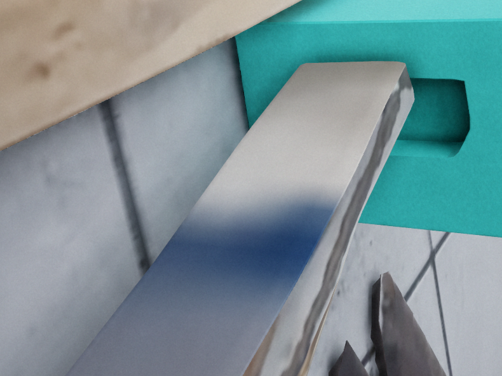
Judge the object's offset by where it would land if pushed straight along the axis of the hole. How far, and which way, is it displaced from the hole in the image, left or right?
14 mm left
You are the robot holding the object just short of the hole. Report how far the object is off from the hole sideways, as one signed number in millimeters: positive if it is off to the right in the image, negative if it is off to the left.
-14 mm
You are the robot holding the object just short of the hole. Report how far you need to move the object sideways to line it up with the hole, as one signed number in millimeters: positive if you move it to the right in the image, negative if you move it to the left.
+14 mm
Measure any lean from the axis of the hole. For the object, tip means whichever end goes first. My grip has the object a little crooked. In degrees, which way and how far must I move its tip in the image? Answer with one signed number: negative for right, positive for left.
-5°
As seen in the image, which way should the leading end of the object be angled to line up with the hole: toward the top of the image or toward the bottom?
bottom
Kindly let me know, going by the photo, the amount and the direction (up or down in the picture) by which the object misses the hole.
Up, 7 mm
